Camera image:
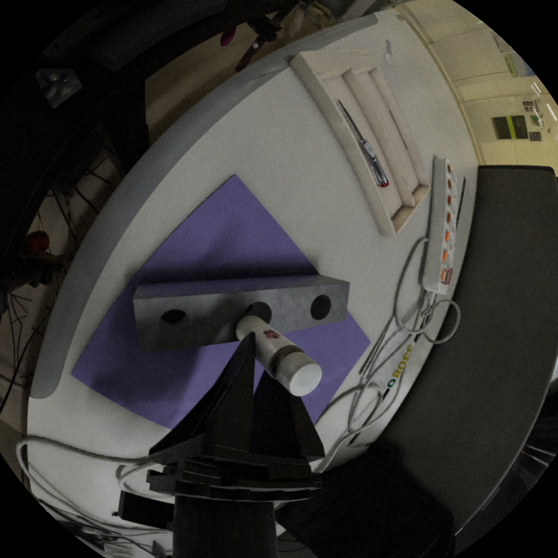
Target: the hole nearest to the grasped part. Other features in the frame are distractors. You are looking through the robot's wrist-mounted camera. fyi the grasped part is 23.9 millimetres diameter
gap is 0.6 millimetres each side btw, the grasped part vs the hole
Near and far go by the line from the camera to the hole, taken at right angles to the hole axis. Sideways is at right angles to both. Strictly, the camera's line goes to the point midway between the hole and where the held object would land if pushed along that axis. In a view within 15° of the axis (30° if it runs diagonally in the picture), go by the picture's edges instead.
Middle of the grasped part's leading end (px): [249, 328]
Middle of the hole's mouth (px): [257, 316]
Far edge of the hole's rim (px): [267, 325]
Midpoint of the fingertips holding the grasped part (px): [264, 344]
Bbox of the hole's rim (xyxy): [243, 301, 271, 331]
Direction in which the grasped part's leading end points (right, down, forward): [-0.49, -0.17, 0.86]
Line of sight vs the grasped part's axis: 31°
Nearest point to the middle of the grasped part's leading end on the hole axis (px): [258, 317]
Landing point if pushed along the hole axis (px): [248, 328]
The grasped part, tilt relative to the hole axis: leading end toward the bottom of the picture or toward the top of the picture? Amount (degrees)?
0°
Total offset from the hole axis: 12 mm
